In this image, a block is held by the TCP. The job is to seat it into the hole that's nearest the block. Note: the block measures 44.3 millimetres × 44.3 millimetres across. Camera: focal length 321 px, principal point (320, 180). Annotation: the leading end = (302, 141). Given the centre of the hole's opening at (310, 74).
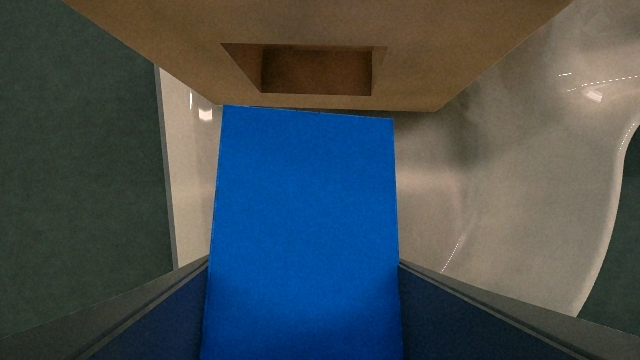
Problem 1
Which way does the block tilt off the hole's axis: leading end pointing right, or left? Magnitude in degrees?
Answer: 1° left
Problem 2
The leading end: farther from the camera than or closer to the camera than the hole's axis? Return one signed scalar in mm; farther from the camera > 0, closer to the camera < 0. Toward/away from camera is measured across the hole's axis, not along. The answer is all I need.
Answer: -4.3
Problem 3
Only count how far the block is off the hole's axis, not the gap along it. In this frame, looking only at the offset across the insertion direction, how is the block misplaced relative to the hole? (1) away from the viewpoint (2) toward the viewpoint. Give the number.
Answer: 2
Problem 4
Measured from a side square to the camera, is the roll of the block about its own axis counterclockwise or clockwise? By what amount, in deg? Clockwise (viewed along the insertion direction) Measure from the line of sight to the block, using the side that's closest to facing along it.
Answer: 6° clockwise
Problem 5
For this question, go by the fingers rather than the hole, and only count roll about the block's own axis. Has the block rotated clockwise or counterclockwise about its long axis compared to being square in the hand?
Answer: clockwise
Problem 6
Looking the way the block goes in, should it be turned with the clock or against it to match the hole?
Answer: Against it
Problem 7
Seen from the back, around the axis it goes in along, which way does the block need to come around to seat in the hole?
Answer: Counterclockwise
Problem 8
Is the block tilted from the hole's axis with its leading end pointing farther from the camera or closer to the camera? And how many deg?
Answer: 12° farther
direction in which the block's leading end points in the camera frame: [0.01, -0.97, 0.24]
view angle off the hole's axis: 71°
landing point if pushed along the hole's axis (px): (305, 69)
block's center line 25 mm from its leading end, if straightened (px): (298, 219)
